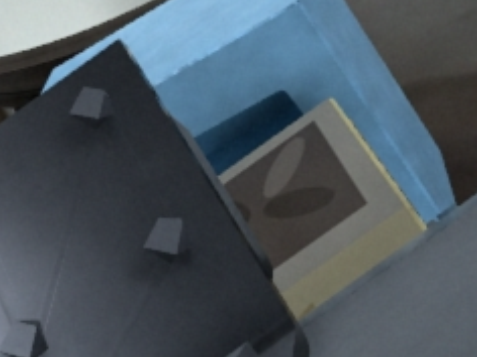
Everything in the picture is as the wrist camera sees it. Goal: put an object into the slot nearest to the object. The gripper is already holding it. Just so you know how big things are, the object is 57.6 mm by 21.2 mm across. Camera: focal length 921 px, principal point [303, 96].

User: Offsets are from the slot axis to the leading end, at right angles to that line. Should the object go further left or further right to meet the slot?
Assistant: left
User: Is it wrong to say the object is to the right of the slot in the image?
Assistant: No
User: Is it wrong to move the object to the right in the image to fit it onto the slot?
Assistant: Yes
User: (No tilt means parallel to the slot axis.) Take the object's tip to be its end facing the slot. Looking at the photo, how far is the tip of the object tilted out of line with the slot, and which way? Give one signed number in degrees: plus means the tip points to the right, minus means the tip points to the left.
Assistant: -13°
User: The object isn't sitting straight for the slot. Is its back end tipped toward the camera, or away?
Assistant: Toward
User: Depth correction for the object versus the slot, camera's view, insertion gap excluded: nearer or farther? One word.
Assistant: farther
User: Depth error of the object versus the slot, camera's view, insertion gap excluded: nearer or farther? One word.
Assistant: nearer
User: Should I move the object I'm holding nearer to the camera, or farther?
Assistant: I should move it farther.
